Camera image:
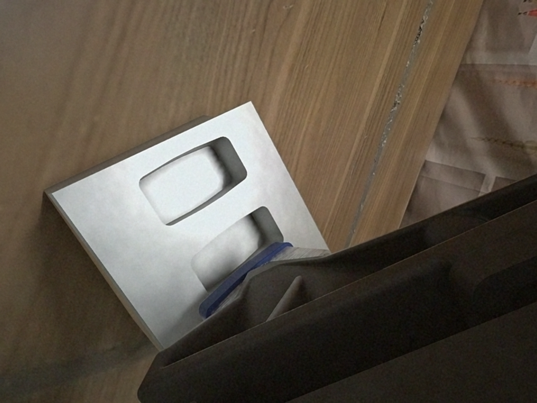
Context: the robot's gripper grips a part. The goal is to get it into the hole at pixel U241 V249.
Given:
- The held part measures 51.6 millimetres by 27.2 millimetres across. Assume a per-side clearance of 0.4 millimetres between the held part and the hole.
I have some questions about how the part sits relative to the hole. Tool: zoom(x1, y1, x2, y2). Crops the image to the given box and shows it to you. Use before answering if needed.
zoom(50, 83, 370, 403)
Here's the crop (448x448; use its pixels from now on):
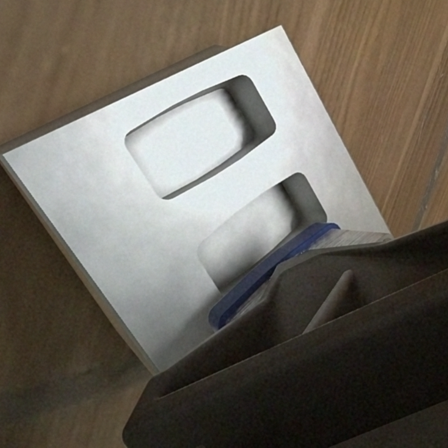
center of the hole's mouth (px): (268,233)
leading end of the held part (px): (282,290)
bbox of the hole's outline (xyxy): [189, 165, 331, 310]
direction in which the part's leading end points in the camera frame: [-0.52, 0.08, 0.85]
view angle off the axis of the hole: 27 degrees
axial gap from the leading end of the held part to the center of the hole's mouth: 12.3 mm
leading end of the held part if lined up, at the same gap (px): (284,235)
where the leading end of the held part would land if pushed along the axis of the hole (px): (265,284)
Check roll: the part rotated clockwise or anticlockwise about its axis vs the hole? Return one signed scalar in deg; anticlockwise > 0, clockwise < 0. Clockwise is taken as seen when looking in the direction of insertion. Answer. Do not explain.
0
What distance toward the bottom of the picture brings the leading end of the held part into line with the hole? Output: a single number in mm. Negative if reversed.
-18.4
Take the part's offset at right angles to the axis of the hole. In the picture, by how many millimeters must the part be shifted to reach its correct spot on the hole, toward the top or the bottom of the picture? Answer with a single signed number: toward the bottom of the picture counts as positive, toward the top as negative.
-18.4 mm
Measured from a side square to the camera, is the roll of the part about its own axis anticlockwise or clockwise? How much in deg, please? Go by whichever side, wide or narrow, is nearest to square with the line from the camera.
clockwise, 33 degrees
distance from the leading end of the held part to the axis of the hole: 18.8 mm
